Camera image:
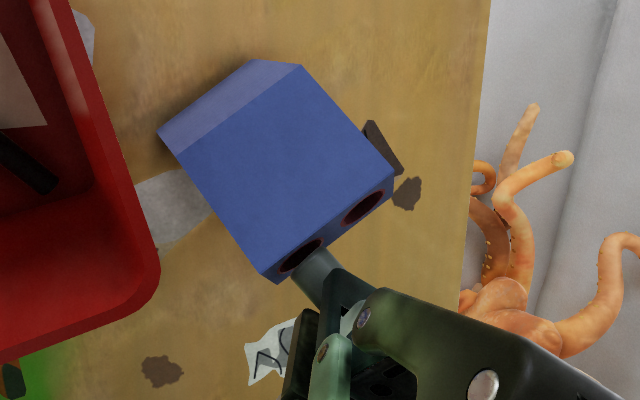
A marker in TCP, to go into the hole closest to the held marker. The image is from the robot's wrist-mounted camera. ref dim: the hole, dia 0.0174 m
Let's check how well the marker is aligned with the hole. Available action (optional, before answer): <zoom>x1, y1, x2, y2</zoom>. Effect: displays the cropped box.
<zoom>250, 210, 350, 310</zoom>
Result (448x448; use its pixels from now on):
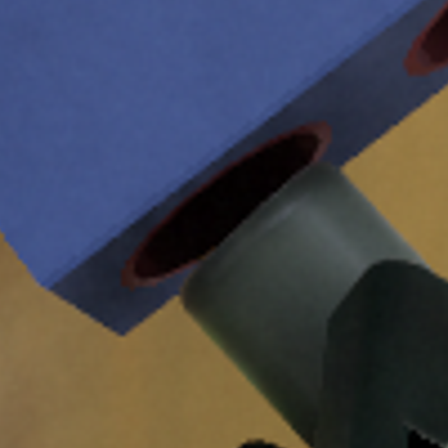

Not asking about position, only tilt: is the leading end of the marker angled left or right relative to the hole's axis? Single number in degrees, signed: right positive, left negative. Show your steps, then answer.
Leading end at (246, 221)
10 mm back along its center line: (336, 320)
If it were straight, that would be at (325, 326)
The difference has a component of 12.4 px right
At about 13.41 px/mm, that's 12.4 / 13.41 = 0.9 mm
Its rear end leans asin(0.9 / 10) = 5° that way, so its leading end points left
Final answer: -5

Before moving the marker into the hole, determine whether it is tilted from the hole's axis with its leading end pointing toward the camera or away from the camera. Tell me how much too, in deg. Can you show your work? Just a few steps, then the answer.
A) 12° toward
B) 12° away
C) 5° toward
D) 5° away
If it were straight, the marker would be seen about 77° from end-on
It's seen about 89° from end-on
Its rear end leans 89 - 77 = 12° away from the camera, so its leading end points toward the camera
Final answer: A

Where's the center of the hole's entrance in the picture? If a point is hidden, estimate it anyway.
(228, 206)

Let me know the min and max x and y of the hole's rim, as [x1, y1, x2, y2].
[134, 131, 319, 280]

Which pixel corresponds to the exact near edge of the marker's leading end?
(246, 218)

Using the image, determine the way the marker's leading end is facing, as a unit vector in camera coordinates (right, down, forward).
[-0.68, -0.73, 0.09]

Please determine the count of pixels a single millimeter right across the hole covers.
13.2

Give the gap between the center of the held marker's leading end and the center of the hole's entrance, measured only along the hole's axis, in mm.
1.8 mm

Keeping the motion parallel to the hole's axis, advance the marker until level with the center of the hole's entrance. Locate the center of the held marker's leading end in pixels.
(232, 203)
